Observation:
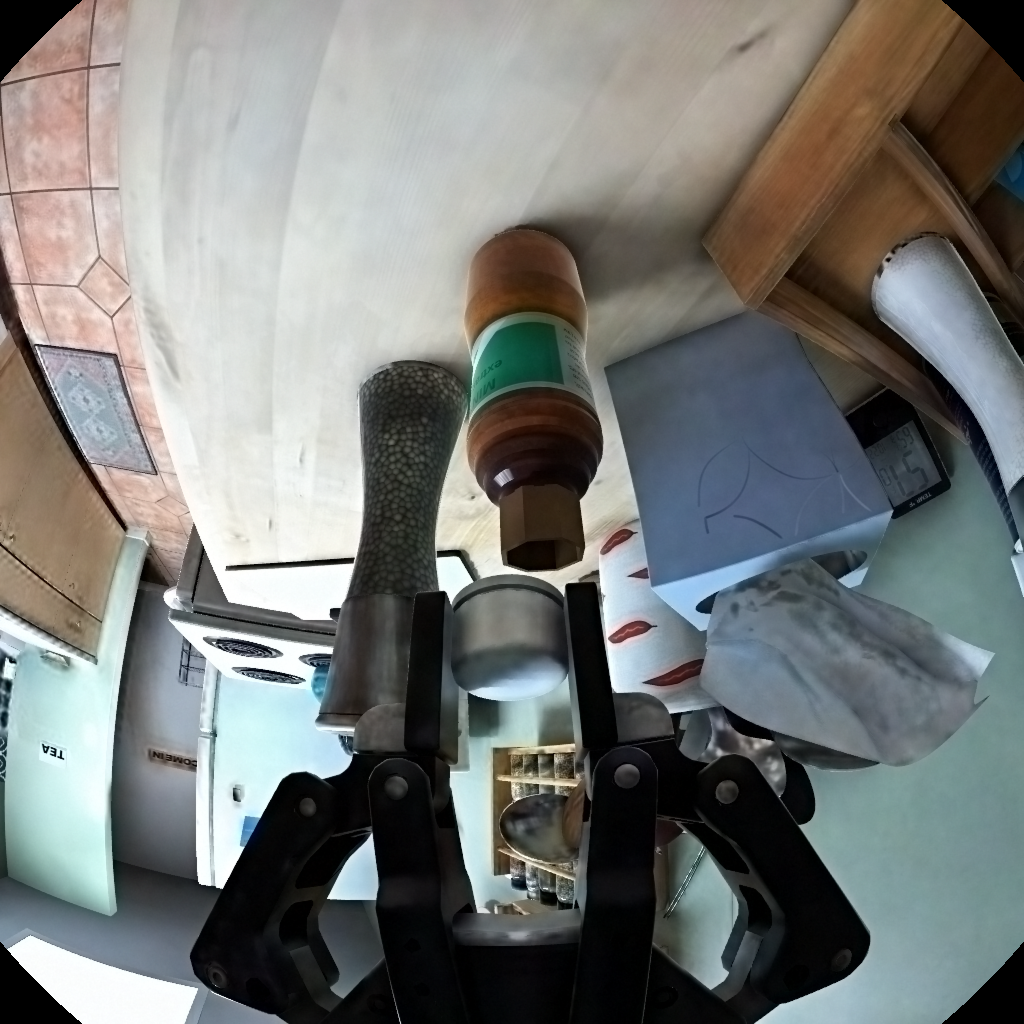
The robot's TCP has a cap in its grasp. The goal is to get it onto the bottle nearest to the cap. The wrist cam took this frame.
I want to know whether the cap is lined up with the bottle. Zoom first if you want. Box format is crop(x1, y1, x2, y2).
crop(330, 470, 620, 760)
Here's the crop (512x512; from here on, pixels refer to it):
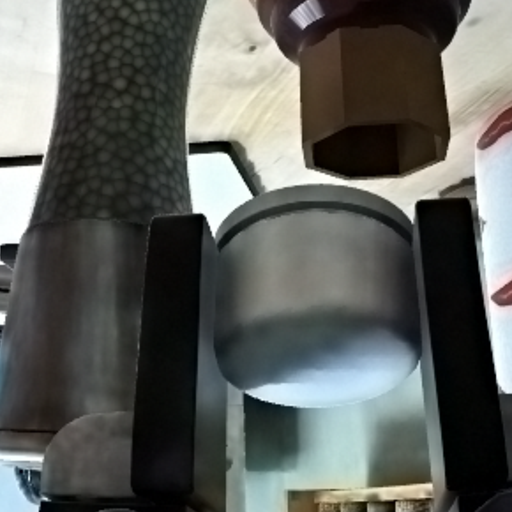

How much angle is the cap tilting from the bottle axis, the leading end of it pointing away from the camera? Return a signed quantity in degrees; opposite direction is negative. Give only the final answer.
20

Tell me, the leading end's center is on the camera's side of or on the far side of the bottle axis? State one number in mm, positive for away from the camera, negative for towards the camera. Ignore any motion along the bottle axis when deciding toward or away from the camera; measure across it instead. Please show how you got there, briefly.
Leading end at x=315, y=250, bottle at x=376, y=152
Gap along the axis ≈ 16.8 mm
Pushed straight on, it lands at x=311, y=146
Its miss has a component of 9.8 px towards the camera
Scale that way ≈ 2.62 px/mm
Offset = 9.8 / 2.62 = 3.7 mm
Answer: -3.7

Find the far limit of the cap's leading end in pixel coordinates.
x=321, y=305

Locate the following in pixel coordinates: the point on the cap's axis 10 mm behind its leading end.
x=317, y=307

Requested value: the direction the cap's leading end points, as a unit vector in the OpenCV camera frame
[-0.03, -0.65, 0.76]
